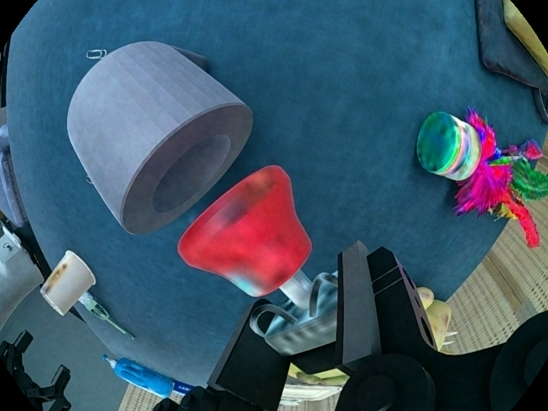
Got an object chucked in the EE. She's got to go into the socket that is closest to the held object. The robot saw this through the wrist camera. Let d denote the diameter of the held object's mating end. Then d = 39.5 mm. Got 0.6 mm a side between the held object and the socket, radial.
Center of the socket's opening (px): (193, 175)
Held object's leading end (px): (226, 206)
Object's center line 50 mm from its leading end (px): (329, 320)
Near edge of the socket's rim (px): (177, 159)
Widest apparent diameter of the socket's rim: 104 px
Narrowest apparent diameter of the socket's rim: 37 px
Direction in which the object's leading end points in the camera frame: [-0.65, -0.76, 0.01]
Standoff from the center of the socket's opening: 20.7 mm
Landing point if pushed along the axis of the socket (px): (182, 161)
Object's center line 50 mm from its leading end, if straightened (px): (339, 310)
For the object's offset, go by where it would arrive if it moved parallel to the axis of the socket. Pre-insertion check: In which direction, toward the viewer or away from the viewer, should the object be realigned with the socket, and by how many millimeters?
Away from the viewer, 16.8 mm
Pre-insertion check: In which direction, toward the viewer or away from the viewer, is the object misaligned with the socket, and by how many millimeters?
Toward the viewer, 16.8 mm
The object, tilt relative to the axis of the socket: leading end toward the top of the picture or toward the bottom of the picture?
Up
